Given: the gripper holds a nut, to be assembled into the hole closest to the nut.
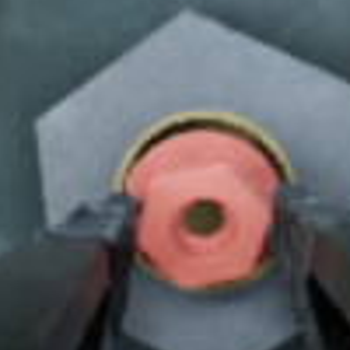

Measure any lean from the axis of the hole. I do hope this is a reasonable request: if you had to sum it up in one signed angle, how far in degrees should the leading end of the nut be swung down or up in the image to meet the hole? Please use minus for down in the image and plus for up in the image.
-8°
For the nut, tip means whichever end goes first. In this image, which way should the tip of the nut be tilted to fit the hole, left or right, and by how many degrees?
Right, 8 degrees
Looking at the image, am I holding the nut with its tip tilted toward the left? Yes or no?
Yes
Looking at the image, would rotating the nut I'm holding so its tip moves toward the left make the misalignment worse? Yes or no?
Yes
